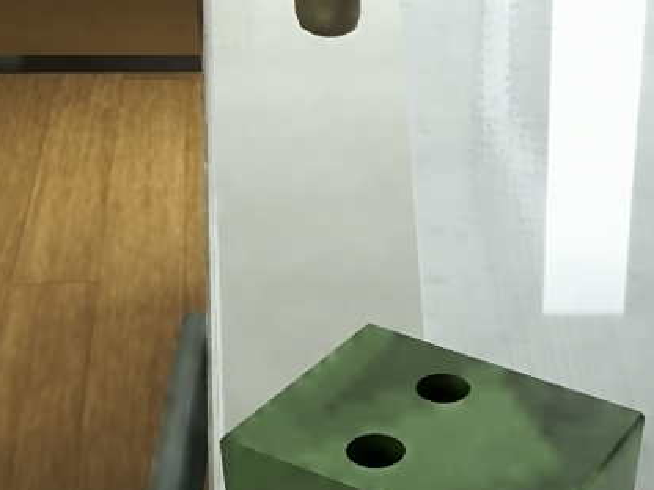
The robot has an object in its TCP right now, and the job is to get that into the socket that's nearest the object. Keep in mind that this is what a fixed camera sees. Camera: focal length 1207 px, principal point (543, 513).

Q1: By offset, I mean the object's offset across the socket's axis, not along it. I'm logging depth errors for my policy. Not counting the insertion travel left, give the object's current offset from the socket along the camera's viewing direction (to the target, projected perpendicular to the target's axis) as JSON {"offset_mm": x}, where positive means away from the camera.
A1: {"offset_mm": 1.9}
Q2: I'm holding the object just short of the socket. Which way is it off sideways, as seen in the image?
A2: Left.
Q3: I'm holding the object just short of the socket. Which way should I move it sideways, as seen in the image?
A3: Right.
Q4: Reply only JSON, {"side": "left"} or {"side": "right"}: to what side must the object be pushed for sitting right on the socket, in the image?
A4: {"side": "right"}
